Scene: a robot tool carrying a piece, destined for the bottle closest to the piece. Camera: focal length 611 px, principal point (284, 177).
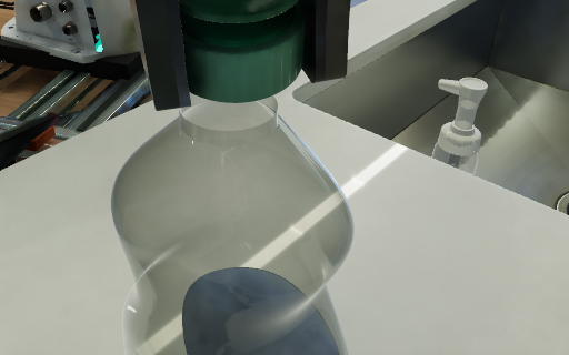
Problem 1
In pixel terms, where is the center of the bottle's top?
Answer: (228, 120)
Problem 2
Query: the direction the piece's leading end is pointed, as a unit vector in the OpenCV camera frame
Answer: [-0.04, 0.65, 0.76]
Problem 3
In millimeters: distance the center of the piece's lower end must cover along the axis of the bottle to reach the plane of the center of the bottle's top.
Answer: 17 mm
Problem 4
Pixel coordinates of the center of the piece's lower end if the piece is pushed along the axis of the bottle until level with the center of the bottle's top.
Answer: (236, 125)
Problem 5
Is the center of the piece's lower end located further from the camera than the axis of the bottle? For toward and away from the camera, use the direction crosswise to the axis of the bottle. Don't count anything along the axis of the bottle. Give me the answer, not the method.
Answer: No
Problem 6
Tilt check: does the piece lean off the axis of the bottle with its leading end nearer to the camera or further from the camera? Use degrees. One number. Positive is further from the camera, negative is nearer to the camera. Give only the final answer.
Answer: +13
